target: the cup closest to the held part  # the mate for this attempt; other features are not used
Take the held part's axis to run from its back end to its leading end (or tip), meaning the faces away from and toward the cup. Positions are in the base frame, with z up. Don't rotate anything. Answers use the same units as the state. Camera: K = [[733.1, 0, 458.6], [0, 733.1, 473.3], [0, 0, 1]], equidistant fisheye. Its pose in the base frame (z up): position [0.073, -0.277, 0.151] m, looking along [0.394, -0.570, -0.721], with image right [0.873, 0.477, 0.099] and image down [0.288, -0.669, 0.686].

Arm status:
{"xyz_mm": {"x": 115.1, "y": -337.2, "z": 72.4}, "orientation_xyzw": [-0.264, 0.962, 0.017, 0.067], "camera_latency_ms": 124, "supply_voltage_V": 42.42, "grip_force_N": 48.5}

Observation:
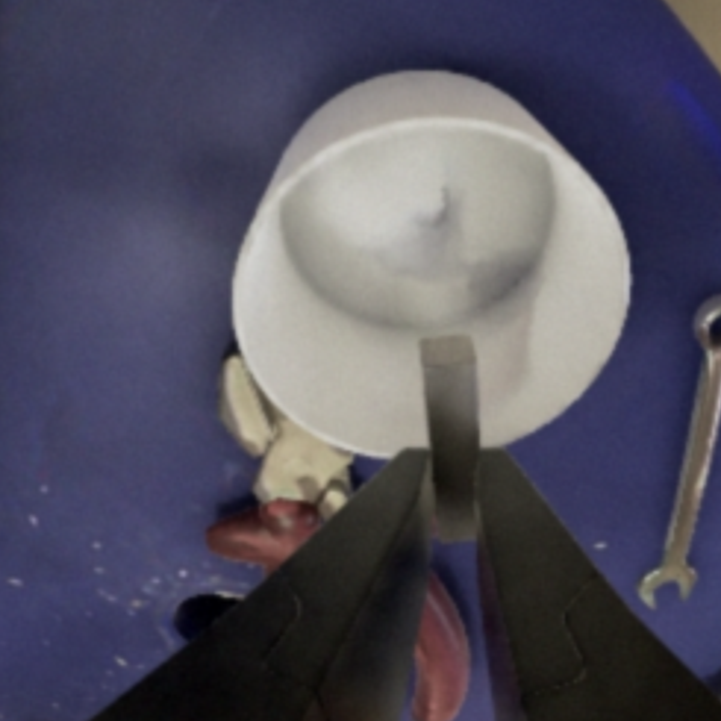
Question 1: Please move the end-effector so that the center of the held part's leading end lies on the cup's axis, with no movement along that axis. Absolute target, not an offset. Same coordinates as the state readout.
{"x": 112.1, "y": -332.7, "z": 72.4}
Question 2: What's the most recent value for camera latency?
124 ms
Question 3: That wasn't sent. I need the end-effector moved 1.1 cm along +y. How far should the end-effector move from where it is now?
{"x": 0.0, "y": 11.0, "z": 0.0}
